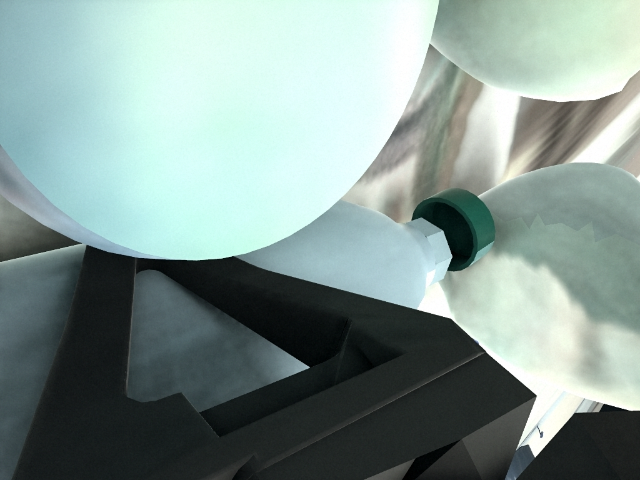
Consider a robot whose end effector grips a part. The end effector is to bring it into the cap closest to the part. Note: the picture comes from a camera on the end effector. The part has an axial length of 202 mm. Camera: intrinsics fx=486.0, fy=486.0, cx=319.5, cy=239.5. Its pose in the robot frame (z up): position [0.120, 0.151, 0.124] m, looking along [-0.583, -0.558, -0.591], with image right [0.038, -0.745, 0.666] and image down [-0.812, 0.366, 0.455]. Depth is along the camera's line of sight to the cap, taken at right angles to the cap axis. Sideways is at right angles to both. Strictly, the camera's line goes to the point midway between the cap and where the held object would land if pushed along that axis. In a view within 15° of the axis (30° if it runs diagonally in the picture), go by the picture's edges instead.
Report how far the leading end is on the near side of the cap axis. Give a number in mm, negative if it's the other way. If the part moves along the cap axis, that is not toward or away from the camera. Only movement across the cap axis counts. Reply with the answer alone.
-3
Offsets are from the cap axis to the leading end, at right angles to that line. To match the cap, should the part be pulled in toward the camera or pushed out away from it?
Pulled in
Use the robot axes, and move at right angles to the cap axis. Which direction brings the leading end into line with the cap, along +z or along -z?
+z
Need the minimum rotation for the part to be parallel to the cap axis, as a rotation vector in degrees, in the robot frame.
[0, 0, 9]
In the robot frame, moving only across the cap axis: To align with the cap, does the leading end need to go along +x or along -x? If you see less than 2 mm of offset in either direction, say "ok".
+x
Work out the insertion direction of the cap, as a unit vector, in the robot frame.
[0.00, -1.00, 0.00]
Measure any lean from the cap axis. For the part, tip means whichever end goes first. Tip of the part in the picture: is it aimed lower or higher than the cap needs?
lower
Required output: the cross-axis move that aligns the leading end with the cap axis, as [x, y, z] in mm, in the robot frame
[3.3, 0.0, 0.8]
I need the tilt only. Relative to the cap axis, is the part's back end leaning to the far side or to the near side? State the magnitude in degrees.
7 deg to the near side
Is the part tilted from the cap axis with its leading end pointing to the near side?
no
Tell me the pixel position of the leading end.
(422, 250)
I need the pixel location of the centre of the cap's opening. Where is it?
(442, 235)
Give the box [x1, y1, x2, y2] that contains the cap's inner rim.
[414, 201, 473, 267]
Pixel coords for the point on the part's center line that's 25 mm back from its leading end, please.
(384, 266)
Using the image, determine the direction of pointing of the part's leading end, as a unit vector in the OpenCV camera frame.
[0.73, -0.23, 0.65]
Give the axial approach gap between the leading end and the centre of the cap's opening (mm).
12
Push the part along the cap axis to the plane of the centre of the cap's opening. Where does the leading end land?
(439, 240)
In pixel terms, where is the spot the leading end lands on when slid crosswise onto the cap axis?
(425, 245)
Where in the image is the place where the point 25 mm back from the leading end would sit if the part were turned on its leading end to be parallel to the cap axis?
(382, 275)
